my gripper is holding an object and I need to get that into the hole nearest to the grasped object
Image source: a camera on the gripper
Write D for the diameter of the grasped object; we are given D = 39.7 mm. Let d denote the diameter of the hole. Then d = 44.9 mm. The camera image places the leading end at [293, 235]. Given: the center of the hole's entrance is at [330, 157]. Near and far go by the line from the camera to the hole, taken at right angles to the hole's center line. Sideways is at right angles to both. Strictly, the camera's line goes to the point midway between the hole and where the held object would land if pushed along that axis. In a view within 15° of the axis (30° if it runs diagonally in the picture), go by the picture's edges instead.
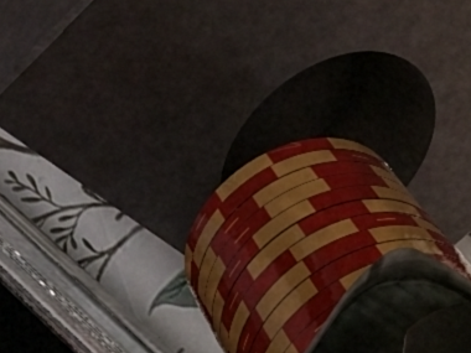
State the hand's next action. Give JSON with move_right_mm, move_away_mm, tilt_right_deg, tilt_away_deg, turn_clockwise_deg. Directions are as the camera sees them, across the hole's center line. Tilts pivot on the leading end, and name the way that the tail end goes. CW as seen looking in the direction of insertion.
{"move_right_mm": 13.7, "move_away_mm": 9.3, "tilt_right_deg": 1, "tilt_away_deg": 4, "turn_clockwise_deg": 0}

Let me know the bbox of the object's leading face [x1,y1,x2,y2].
[183, 137, 397, 323]

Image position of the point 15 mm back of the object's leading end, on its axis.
[330, 291]

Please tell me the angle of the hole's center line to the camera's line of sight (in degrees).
48°

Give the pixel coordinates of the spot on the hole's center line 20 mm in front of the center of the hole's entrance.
[385, 223]

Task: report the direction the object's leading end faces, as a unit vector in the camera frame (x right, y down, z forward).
[-0.35, -0.62, 0.70]

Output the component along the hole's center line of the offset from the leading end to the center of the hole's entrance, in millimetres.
17.1 mm

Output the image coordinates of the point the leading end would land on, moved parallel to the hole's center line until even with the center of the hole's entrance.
[250, 177]
